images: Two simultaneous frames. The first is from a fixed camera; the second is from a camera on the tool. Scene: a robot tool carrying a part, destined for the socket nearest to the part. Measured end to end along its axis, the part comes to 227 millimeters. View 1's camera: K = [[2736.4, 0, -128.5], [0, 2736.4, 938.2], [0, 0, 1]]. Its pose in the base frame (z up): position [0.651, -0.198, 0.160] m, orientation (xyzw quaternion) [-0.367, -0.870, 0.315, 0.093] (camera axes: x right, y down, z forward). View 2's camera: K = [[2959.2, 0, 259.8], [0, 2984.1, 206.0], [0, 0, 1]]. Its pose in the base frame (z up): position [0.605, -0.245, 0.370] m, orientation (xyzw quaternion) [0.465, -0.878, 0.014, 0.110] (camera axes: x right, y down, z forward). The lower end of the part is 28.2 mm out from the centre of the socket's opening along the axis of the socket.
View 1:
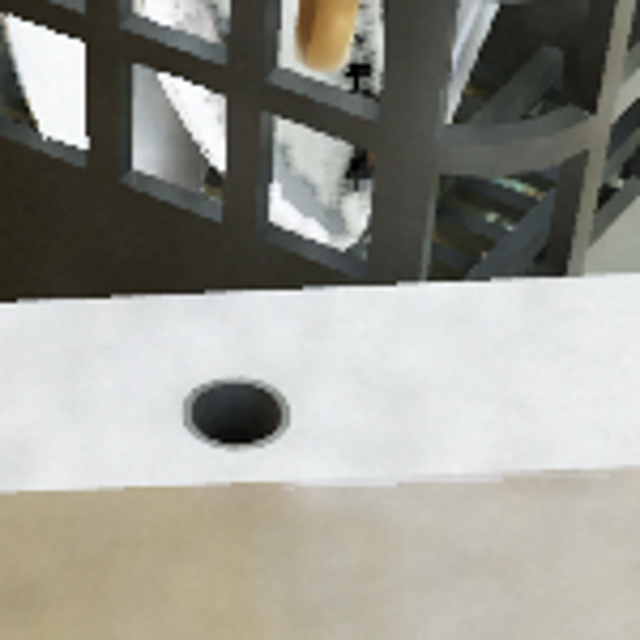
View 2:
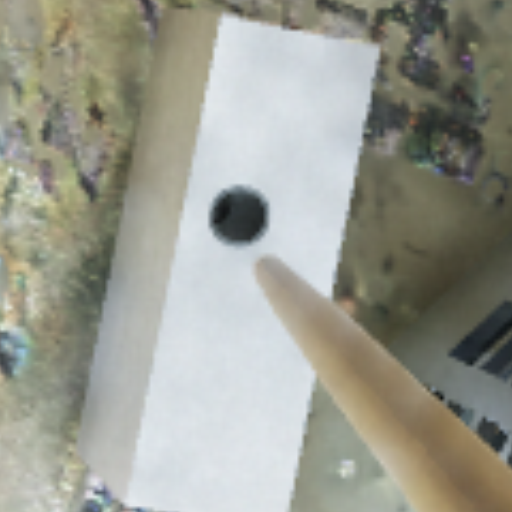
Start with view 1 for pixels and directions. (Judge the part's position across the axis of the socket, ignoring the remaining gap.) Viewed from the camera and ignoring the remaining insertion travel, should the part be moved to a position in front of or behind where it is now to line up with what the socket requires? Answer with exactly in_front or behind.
behind

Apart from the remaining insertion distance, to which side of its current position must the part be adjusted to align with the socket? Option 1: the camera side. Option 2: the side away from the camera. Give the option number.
2

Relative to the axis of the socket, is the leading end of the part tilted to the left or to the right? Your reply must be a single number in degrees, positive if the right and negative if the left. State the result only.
-5
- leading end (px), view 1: (320, 53)
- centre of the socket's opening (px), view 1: (236, 413)
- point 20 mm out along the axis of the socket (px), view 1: (248, 156)
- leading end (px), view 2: (267, 268)
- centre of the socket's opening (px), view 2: (239, 216)
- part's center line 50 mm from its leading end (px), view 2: (343, 359)
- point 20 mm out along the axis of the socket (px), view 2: (276, 231)
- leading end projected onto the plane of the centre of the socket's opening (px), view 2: (216, 244)
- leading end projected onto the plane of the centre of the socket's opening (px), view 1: (294, 432)
